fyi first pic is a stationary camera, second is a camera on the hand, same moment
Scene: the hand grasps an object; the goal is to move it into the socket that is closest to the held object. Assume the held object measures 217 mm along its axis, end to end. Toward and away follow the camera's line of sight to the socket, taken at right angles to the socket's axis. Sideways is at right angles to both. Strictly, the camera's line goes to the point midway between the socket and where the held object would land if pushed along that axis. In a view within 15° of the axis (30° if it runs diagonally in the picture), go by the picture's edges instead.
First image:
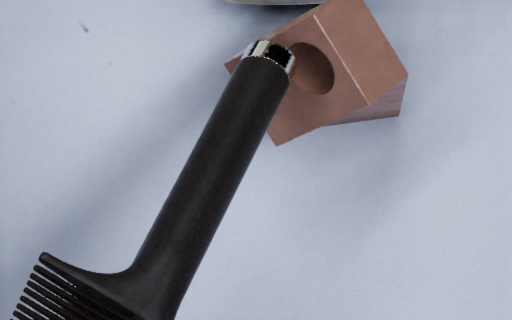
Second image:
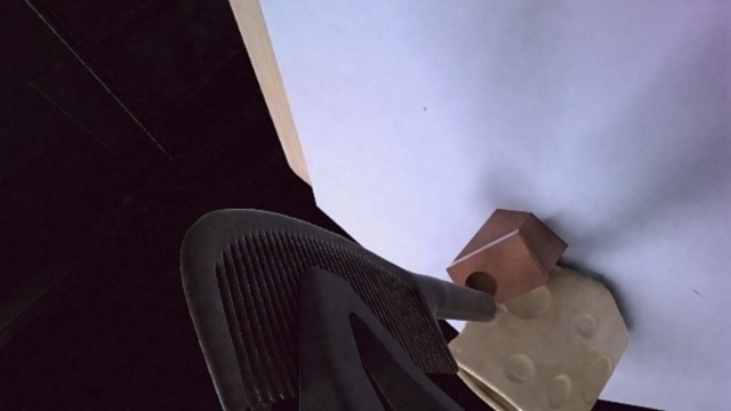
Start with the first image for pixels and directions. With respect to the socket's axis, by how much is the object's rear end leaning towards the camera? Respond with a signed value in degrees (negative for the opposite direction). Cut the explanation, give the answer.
0
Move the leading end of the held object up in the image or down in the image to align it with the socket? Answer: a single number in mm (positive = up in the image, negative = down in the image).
-11
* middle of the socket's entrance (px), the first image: (309, 68)
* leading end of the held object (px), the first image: (272, 56)
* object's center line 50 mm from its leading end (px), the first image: (219, 163)
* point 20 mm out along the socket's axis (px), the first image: (275, 94)
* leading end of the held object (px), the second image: (485, 308)
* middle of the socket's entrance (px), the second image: (480, 286)
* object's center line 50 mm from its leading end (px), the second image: (457, 303)
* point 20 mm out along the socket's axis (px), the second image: (477, 293)
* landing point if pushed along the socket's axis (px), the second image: (487, 302)
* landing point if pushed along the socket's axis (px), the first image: (295, 39)
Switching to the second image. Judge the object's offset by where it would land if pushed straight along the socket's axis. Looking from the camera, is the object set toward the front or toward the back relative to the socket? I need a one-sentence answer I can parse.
It is set toward the back.
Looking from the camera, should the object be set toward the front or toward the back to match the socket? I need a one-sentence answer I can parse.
It should be set toward the front.
